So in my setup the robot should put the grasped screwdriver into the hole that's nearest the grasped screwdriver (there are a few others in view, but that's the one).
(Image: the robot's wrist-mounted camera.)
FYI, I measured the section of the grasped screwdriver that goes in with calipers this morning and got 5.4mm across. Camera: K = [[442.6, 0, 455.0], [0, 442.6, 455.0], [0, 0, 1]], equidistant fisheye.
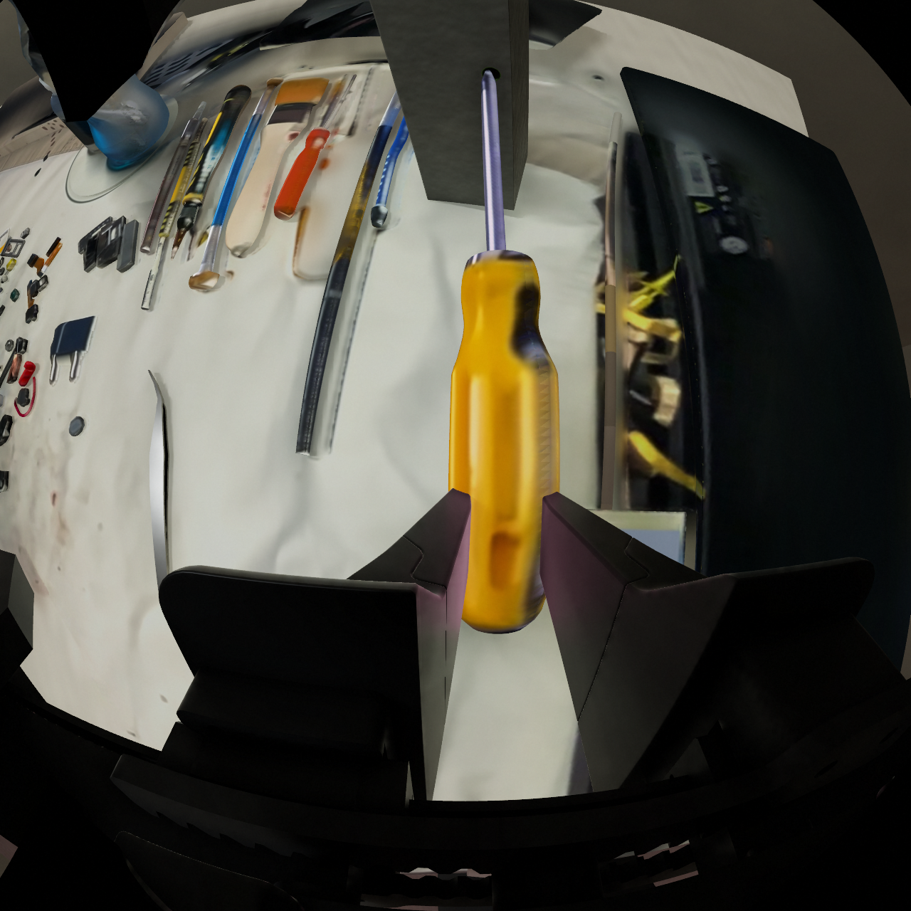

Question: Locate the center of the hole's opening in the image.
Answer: (491, 74)
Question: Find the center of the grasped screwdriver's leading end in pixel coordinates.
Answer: (487, 72)
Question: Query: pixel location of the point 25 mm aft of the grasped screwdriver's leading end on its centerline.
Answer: (490, 117)
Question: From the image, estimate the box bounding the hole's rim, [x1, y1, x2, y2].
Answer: [482, 67, 500, 81]
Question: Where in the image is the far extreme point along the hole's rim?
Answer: (488, 80)
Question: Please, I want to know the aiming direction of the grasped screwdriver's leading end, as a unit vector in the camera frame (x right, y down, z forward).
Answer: [0.00, -1.00, 0.00]
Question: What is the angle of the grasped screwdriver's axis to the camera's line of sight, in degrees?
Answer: 40
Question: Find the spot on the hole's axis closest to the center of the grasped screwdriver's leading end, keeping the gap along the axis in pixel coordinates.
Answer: (488, 81)
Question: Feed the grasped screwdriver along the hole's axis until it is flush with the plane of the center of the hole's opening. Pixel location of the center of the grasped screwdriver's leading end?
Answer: (490, 64)
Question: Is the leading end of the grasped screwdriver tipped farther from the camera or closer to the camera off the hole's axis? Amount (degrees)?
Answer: 2 degrees closer
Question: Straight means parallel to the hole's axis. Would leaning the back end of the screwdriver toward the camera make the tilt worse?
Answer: No
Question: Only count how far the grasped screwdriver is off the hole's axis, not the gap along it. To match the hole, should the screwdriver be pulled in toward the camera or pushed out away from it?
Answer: Pushed out
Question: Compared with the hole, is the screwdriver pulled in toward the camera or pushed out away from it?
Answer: Pulled in
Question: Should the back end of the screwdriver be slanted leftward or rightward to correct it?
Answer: It should be slanted leftward.
